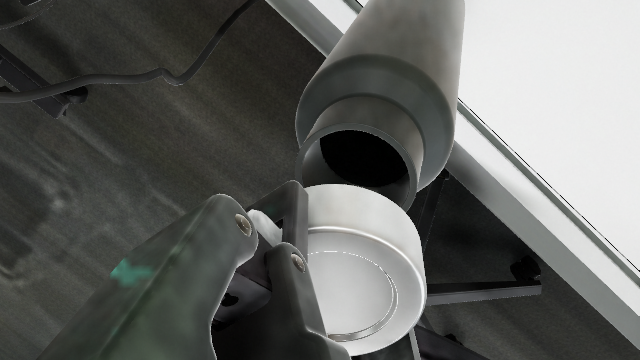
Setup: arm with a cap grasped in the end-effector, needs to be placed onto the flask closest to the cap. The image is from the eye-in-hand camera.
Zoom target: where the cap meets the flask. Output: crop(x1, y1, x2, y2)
crop(180, 80, 460, 360)
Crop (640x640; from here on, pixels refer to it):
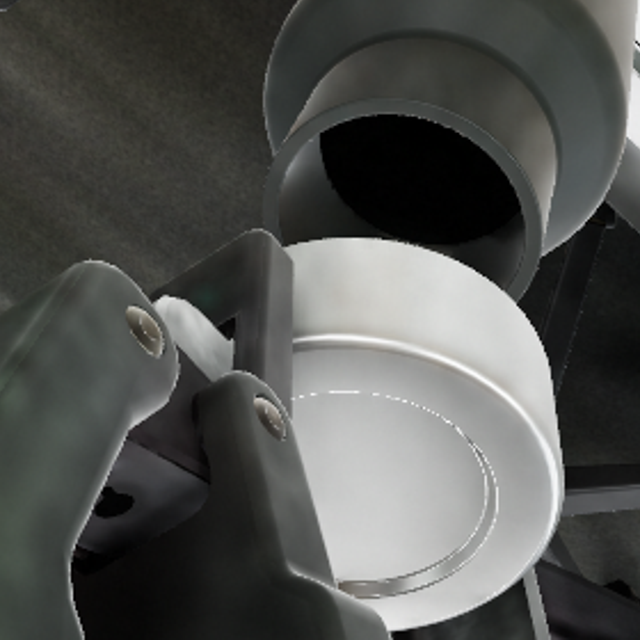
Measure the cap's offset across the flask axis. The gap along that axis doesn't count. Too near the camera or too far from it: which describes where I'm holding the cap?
Too far from it.
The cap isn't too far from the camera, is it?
Yes, it is.
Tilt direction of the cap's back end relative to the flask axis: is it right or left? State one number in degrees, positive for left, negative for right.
-10
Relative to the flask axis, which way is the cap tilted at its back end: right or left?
right
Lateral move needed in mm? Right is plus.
-2.8 mm
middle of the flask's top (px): (399, 228)
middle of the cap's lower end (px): (357, 392)
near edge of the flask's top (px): (442, 106)
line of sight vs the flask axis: 33°
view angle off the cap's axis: 41°
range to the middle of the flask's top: 21.0 cm
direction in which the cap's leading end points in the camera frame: [0.07, -0.56, 0.83]
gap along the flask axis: 36.0 mm
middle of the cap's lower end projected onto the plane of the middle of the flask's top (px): (403, 263)
